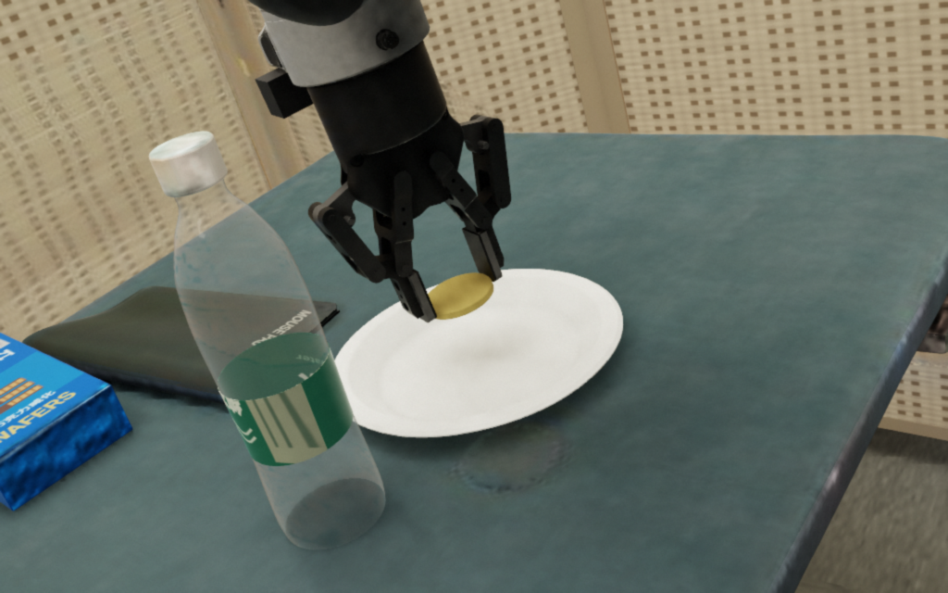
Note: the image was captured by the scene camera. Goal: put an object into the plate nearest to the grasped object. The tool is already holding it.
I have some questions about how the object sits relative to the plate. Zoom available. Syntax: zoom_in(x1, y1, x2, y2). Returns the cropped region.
zoom_in(190, 80, 650, 540)
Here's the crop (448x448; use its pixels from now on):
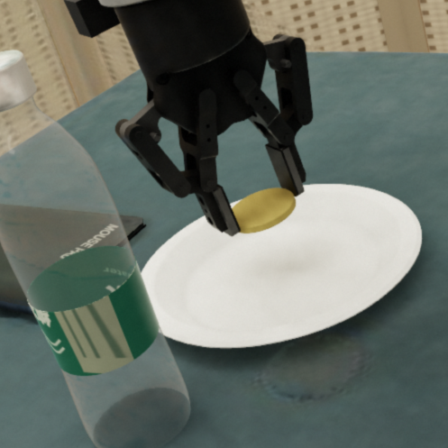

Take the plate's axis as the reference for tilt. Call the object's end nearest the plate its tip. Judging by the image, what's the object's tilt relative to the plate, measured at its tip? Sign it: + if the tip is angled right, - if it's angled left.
5.7°

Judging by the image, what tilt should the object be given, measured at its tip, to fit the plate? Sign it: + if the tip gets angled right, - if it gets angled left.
-5.7°

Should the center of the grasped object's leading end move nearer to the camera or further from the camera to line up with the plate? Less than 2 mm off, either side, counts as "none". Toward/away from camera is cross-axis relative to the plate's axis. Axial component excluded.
Nearer

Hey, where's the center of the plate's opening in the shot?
(275, 253)

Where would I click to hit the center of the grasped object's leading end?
(263, 213)

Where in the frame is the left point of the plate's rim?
(153, 288)

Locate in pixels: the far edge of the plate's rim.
(260, 199)

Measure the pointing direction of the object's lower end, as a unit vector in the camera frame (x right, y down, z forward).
[0.33, 0.83, 0.46]

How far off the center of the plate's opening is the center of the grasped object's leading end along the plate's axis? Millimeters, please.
28.3 mm

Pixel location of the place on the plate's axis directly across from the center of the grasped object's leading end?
(265, 218)

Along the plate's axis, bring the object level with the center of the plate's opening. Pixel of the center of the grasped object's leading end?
(272, 247)

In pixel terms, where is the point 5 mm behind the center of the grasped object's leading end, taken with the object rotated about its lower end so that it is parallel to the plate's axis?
(261, 207)
